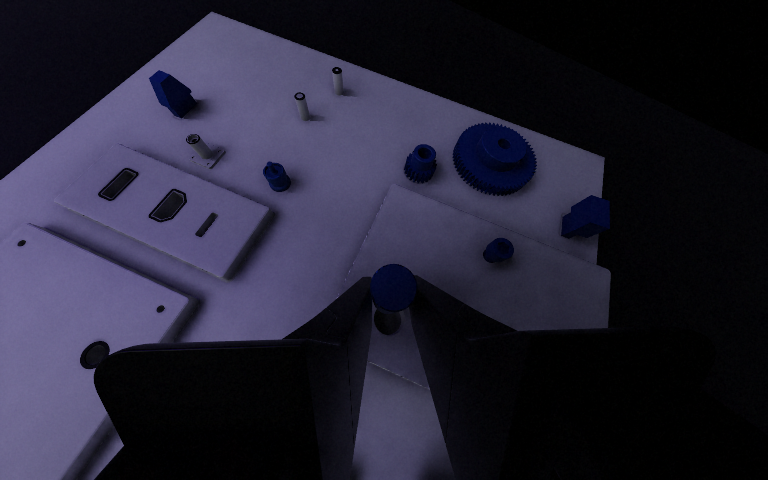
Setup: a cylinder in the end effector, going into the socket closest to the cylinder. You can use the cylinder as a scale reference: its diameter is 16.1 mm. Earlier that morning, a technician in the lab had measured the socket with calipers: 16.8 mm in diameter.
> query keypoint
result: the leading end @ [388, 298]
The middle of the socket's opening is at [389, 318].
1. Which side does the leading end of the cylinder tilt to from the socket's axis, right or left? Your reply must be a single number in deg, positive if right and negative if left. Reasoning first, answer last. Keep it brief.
Leading end at [388, 298]
30 mm back along its center line: [391, 292]
If it were straight, that would be at [395, 289]
The difference has a component of 4.1 px left
At about 2.4 px/mm, that's 4.1 / 2.4 = 1.7 mm
Its tail end leans asin(1.7 / 30) = 3° that way, so its leading end points right
=> 3

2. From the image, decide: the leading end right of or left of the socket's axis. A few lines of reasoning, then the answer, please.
Leading end at [388, 298], socket at [389, 318]
Gap along the axis ≈ 6.4 mm
Pushed straight in, it lands at [386, 299]
Its miss has a component of 2.5 px left
Scale that way ≈ 1.81 px/mm
Offset = 2.5 / 1.81 = 1.4 mm
=> Left

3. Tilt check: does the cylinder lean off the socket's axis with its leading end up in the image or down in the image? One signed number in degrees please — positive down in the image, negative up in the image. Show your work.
Leading end at [388, 298]
30 mm back along its center line: [391, 292]
If it were straight, that would be at [395, 289]
The difference has a component of 3.5 px down in the image
At about 2.44 px/mm, that's 3.5 / 2.44 = 1.4 mm
Its tail end leans asin(1.4 / 30) = 3° that way, so its leading end points up in the image
=> -3

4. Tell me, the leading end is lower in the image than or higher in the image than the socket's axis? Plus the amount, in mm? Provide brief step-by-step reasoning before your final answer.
Leading end at [388, 298], socket at [389, 318]
Gap along the axis ≈ 6.4 mm
Pushed straight in, it lands at [386, 299]
Its miss has a component of 18.8 px up in the image
Scale that way ≈ 1.89 px/mm
Offset = 18.8 / 1.89 = 9.9 mm
=> 9.9 mm higher
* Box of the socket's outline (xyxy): [374, 302, 404, 335]
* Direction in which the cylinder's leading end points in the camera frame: [-0.02, 0.31, 0.95]
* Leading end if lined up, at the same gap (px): [390, 317]
